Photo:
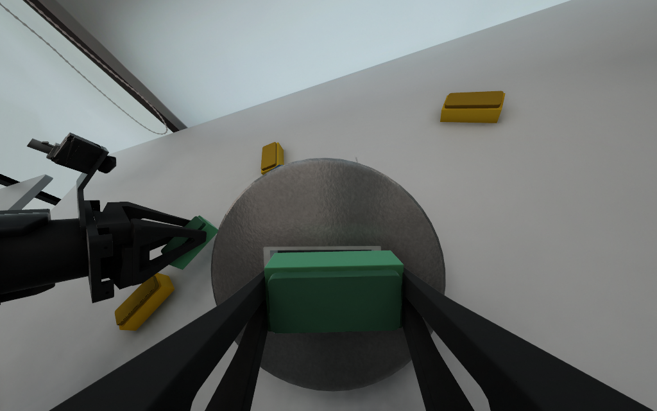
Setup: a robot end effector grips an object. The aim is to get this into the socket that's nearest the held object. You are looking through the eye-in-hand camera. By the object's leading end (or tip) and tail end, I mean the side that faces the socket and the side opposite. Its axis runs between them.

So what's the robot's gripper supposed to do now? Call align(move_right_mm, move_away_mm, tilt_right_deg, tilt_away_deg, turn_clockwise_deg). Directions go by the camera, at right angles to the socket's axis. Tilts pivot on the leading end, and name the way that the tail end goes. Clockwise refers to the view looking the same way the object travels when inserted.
align(-7.1, 8.6, -8, -3, -1)

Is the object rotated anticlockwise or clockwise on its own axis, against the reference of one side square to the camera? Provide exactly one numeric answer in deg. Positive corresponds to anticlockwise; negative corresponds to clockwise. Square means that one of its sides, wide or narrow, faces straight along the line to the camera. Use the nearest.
-3
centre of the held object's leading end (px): x=333, y=278
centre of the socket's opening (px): x=321, y=277
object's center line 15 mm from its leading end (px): x=334, y=293
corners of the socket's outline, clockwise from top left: x=269, y=250, x=373, y=249, x=375, y=305, x=272, y=303
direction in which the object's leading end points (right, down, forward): [-0.02, -0.12, 0.99]
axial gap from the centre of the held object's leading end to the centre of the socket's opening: 18.0 mm
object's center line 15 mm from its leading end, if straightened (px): x=330, y=291
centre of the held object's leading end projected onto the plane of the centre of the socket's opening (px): x=335, y=267
